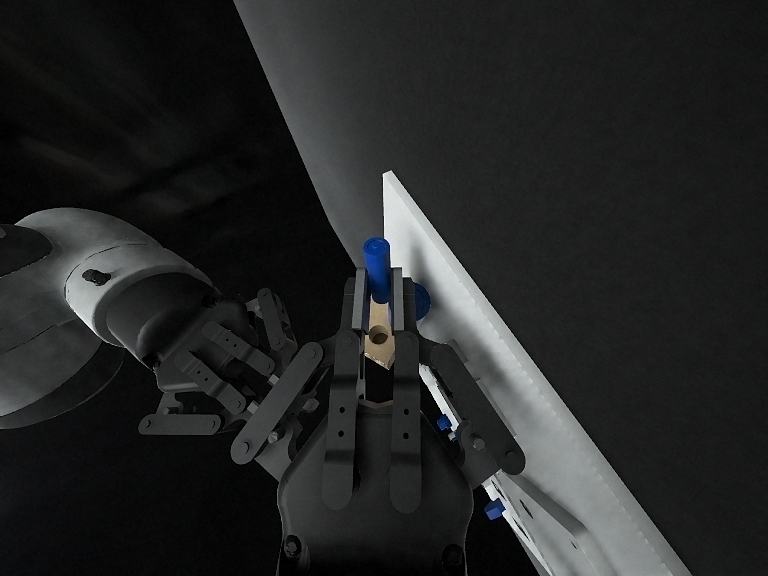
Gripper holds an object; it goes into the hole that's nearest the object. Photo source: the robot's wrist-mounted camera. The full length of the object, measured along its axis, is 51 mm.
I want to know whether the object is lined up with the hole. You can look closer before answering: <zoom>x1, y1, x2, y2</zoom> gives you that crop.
<zoom>330, 230, 480, 380</zoom>
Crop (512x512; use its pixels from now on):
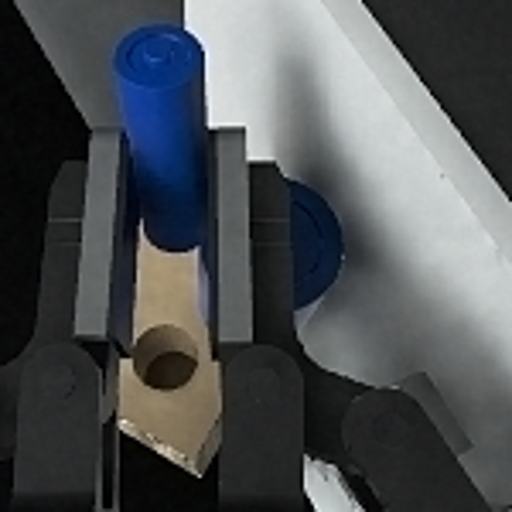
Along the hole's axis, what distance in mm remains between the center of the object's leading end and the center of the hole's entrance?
Can't tell exactly from this far: probably 61 to 85 mm. A closer look would settle it.
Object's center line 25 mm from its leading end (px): (169, 152)
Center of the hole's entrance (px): (165, 357)
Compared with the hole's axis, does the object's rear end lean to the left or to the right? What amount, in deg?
Right, 3°
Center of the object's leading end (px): (176, 226)
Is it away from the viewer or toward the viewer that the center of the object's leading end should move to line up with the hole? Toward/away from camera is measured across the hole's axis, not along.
Toward
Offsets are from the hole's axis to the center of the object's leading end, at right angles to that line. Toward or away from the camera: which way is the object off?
Away from the camera
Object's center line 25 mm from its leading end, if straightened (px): (165, 169)
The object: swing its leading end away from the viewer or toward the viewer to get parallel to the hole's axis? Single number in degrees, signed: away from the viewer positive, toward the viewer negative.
8
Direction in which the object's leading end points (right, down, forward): [0.05, 0.56, 0.83]
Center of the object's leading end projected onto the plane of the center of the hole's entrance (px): (197, 329)
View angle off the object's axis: 32°
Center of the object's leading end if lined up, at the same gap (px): (130, 264)
